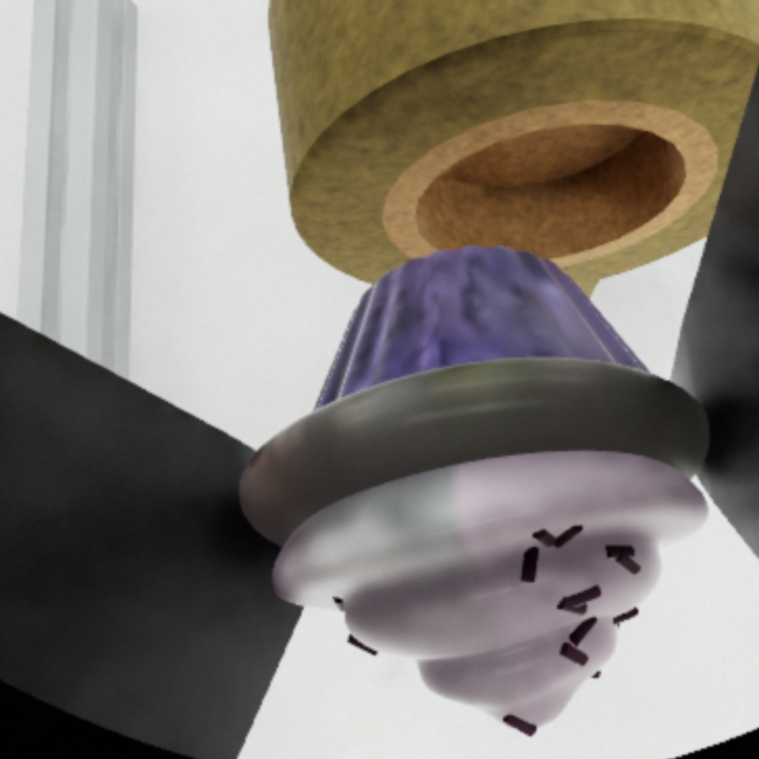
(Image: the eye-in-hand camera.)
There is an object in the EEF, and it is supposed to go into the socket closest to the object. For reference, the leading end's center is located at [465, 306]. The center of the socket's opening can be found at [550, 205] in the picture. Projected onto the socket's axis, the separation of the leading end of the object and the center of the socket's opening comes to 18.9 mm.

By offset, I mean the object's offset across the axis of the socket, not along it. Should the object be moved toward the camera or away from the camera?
away from the camera
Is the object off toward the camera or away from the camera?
toward the camera
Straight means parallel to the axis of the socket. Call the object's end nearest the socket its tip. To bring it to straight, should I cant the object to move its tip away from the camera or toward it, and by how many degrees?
Tip toward the camera, 11°
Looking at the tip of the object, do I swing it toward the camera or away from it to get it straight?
Toward
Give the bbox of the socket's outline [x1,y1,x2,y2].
[414, 124, 686, 263]
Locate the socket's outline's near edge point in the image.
[547, 128]
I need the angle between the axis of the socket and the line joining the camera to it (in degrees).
64
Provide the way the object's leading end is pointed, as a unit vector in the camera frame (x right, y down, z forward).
[-0.18, -0.91, 0.36]
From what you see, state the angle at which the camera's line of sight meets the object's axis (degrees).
59
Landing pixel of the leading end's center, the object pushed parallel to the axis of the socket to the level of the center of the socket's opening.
[444, 178]
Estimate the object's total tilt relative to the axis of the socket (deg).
11
